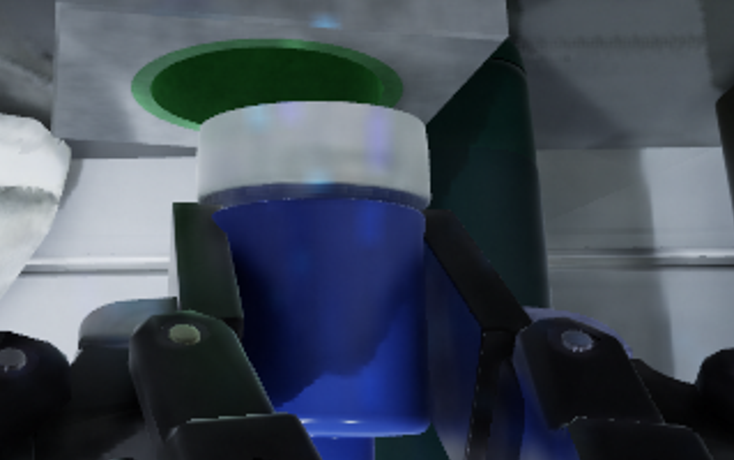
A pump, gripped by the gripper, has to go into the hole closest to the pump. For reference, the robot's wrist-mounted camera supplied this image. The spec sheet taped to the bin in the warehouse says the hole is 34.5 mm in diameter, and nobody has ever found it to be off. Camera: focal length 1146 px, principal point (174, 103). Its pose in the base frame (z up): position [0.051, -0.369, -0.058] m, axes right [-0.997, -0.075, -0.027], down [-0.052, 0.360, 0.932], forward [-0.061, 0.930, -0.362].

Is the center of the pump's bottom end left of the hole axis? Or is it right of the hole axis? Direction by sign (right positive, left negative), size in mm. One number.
6.5

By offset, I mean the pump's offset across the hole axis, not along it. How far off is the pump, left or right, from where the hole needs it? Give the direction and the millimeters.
6.5 mm right

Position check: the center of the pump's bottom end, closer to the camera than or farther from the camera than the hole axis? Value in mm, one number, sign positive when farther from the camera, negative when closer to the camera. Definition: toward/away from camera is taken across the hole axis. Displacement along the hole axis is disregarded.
-0.7

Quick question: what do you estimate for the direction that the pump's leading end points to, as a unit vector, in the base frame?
[0.02, -0.09, -1.00]

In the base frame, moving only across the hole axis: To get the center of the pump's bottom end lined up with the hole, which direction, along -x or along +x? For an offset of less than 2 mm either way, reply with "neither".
+x

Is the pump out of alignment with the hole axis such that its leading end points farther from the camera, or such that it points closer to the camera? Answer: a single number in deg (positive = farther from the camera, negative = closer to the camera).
-5.1

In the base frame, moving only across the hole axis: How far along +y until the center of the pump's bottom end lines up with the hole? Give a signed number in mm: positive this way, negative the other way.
1.8

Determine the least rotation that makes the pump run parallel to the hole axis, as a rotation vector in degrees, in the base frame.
[5, 1, 0]
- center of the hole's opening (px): (265, 93)
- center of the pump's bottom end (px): (310, 132)
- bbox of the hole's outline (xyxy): [151, 47, 383, 132]
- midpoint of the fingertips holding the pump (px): (304, 271)
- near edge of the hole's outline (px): (263, 45)
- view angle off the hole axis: 68.2 degrees
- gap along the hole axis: 6.5 mm
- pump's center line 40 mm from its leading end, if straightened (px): (315, 414)
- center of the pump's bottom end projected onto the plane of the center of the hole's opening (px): (310, 91)
